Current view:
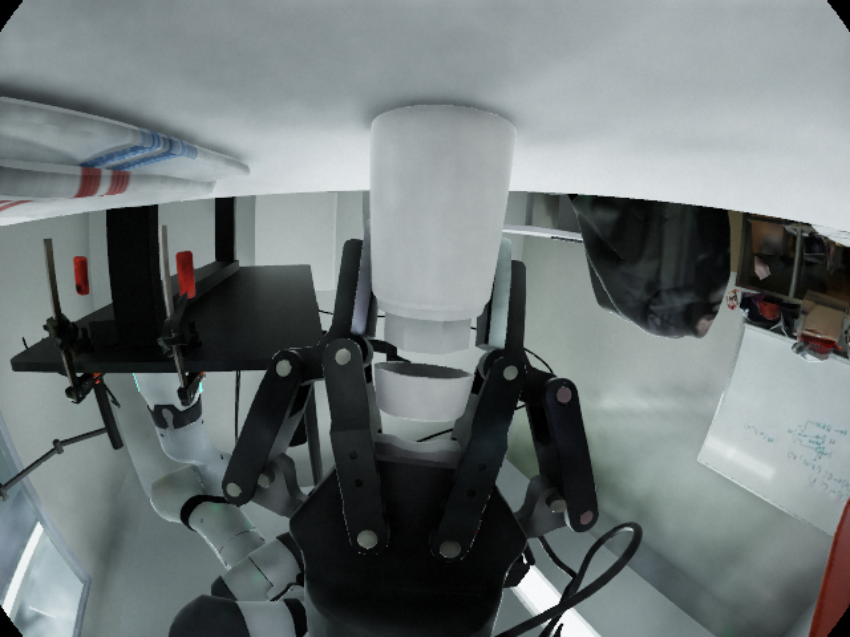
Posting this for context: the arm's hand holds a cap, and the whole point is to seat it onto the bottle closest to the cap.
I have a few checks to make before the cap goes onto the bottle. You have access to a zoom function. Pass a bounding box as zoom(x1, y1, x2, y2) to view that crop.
zoom(340, 260, 500, 420)
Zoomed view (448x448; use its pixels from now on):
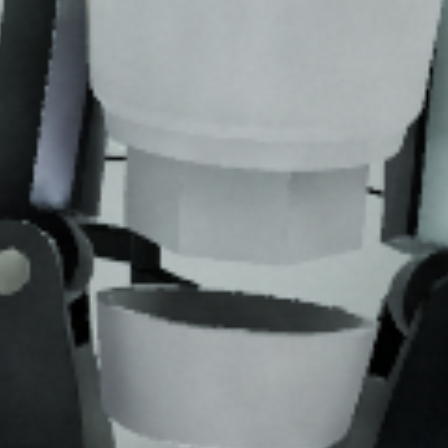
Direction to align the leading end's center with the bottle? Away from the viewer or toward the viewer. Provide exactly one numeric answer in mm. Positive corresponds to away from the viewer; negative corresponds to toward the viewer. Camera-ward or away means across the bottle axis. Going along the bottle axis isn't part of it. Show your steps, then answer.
Leading end at (236, 308), bottle at (247, 222)
Gap along the axis ≈ 10.0 mm
Pushed straight on, it lands at (241, 226)
Its miss has a component of 4.4 px toward the viewer
Scale that way ≈ 2.76 px/mm
Offset = 4.4 / 2.76 = 1.6 mm
Answer: 1.6
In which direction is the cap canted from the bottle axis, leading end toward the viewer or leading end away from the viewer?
Away
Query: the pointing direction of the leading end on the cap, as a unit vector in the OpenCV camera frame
[0.10, -1.00, 0.00]
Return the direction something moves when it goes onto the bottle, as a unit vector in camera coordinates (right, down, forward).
[0.06, -0.97, -0.25]
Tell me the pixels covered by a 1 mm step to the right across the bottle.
8.8
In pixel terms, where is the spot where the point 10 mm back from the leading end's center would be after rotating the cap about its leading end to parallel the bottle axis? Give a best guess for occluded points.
(231, 385)
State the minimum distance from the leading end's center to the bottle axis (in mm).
1.7
